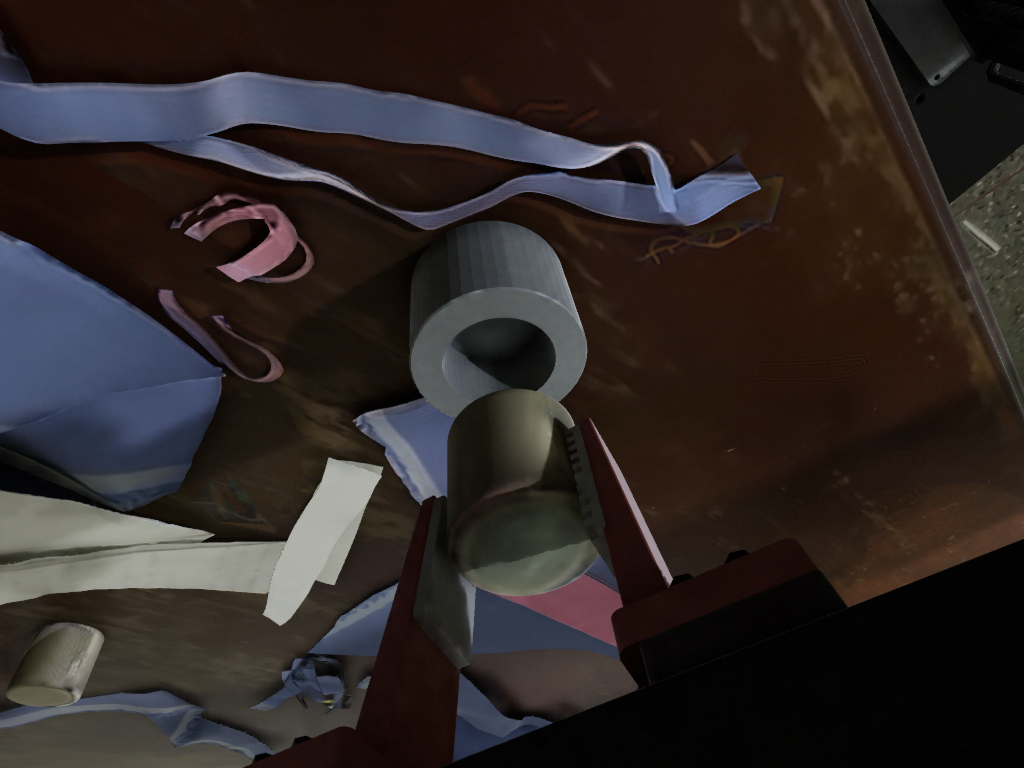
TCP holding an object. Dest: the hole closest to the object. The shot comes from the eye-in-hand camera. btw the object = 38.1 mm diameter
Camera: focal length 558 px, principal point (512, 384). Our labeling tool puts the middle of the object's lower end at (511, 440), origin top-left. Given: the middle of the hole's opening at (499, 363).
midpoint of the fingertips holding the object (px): (520, 488)
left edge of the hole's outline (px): (443, 372)
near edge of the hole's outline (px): (492, 318)
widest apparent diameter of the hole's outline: 114 px
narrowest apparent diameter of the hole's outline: 86 px
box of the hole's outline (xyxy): [442, 317, 555, 404]
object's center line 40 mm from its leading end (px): (527, 543)
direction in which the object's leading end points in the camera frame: [-0.10, -0.53, 0.84]
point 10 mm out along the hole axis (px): (502, 383)
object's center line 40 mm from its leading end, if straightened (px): (530, 562)
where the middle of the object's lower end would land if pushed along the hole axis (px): (500, 364)
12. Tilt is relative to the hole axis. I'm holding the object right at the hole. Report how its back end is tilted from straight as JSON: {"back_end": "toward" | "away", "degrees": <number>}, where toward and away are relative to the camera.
{"back_end": "toward", "degrees": 11}
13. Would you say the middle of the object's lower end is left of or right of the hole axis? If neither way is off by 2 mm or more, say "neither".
neither
